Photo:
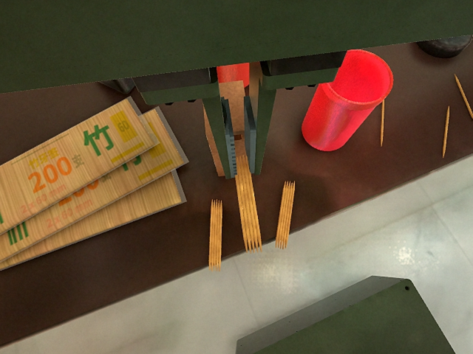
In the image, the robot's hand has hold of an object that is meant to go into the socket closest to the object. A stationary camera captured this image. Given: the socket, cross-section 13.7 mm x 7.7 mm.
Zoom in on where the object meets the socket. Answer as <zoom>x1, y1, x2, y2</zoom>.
<zoom>170, 130, 280, 240</zoom>
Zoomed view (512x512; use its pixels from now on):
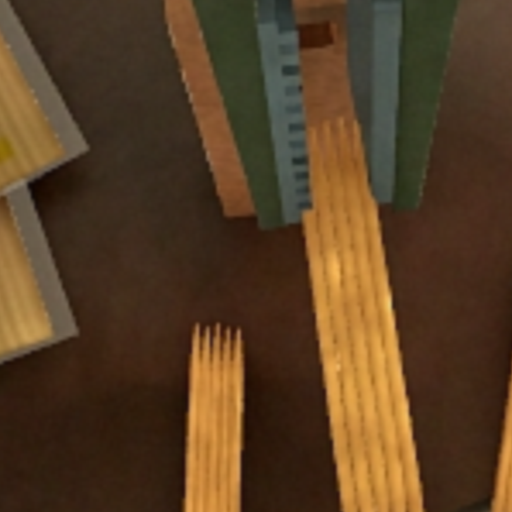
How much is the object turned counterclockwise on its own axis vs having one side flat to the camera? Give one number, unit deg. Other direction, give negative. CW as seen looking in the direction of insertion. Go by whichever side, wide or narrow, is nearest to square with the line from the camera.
-1
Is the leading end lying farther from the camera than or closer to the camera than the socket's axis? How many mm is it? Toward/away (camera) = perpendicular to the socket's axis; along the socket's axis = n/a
closer, 1 mm
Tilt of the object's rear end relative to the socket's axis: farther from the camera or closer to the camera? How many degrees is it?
0°
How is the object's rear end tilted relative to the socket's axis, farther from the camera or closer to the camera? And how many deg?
0°
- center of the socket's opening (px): [288, 39]
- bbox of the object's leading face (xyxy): [293, 113, 356, 129]
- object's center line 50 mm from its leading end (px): [378, 484]
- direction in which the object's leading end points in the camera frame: [-0.13, -0.94, 0.33]
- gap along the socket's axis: 14 mm
